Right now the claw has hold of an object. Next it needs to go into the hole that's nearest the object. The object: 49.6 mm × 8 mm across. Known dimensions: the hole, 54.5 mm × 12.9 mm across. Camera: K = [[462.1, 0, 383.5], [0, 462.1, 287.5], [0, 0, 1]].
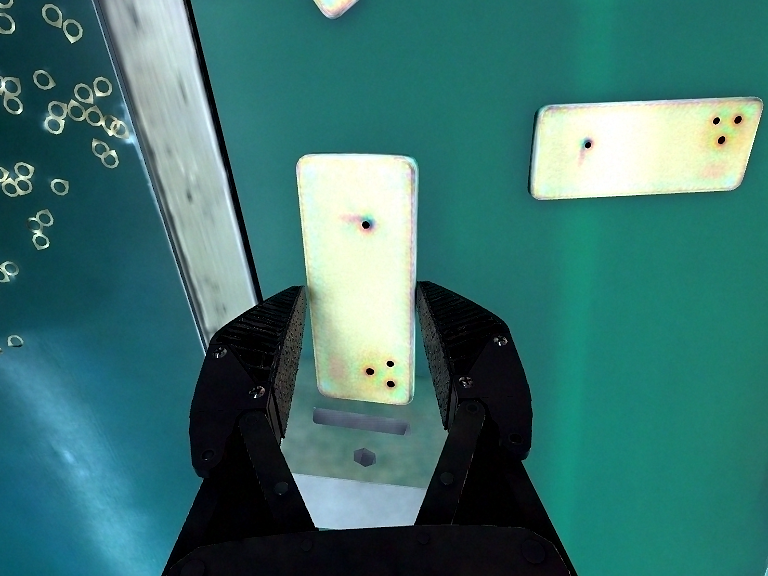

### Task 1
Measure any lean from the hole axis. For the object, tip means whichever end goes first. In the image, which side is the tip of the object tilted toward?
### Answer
Right
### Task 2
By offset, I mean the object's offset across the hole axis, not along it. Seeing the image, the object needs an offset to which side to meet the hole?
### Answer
The right
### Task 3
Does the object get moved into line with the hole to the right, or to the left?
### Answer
right
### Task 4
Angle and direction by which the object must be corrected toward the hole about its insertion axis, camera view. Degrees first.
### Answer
15° counterclockwise
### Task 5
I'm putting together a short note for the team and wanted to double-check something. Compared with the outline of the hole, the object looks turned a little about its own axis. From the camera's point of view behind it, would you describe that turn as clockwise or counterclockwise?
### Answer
Clockwise
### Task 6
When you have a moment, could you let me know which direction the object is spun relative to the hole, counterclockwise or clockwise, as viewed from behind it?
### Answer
Clockwise
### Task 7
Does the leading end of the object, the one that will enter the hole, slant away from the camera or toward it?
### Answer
away
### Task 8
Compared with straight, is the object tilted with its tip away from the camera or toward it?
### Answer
It's tilted with its tip away from the camera.
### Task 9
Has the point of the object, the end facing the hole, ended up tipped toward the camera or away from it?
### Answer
Away from it
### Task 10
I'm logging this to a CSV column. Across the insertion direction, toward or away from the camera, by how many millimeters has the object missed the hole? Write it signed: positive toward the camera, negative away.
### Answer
7.5
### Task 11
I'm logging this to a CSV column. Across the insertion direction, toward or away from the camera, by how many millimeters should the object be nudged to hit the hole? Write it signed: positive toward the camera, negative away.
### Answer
-7.5
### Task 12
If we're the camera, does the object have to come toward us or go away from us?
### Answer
away from us
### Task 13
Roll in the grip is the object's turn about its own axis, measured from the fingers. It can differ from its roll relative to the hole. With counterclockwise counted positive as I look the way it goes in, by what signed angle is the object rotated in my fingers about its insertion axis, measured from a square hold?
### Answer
-14°
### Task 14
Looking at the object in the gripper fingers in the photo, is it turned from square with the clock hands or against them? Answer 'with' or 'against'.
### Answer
with
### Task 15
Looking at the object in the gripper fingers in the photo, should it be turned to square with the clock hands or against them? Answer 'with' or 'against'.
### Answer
against
